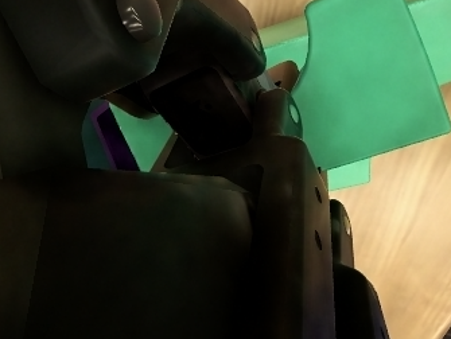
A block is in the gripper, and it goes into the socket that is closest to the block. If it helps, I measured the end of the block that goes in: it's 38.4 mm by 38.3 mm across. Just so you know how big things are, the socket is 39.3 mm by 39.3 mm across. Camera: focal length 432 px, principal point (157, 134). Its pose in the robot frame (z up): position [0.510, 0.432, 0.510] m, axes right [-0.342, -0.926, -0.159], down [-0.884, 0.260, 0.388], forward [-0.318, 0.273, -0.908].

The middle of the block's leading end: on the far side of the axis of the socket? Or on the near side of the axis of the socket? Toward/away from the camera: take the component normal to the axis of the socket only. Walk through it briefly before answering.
Leading end at (156, 141), socket at (142, 145)
Gap along the axis ≈ 13.7 mm
Pushed straight in, it lands at (121, 147)
Its miss has a component of 20.7 px to the near side
Scale that way ≈ 1.5 px/mm
Offset = 20.7 / 1.5 = 13.8 mm
Final answer: near side
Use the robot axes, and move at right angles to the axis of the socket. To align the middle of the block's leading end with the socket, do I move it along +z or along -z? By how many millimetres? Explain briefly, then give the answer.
Move toward the bottom of the picture ≈ 0.3 mm, along [-0.93, 0.09, 0.37]
Move to the far side ≈ 13.9 mm, along [-0.38, -0.21, -0.90]
z: 0.3 × 0.37 + 13.9 × -0.9 = -12.4 mm
Final answer: 12.4 mm -z
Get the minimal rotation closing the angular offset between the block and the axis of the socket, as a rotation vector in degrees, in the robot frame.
[-5, -2, -9]
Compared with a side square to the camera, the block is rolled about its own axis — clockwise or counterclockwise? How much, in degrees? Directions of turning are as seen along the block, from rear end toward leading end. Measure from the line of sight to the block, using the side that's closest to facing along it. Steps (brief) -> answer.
Across its leading end, its midline runs from (131, 89) to (180, 192)
Square to the camera, that would run from (135, 88) to (177, 195)
So it's rolled about 8° counterclockwise
Final answer: 8° counterclockwise
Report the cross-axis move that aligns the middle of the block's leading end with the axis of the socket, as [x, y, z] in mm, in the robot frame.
[-5.6, -2.9, -12.3]
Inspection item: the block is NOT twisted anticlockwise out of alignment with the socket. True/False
True
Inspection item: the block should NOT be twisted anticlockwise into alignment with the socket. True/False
False
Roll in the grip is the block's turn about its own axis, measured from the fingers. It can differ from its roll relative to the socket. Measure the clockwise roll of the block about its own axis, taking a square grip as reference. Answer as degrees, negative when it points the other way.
10
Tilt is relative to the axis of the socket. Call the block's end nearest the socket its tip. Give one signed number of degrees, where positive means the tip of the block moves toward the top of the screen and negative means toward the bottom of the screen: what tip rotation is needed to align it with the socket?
10
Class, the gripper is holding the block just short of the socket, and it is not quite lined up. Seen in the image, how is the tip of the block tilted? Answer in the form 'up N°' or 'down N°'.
down 10°
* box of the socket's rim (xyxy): [95, 78, 177, 220]
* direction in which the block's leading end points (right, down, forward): [-0.83, 0.33, 0.45]
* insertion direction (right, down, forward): [-0.86, 0.16, 0.48]
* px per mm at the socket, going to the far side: 1.4
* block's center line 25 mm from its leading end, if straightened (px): (228, 128)
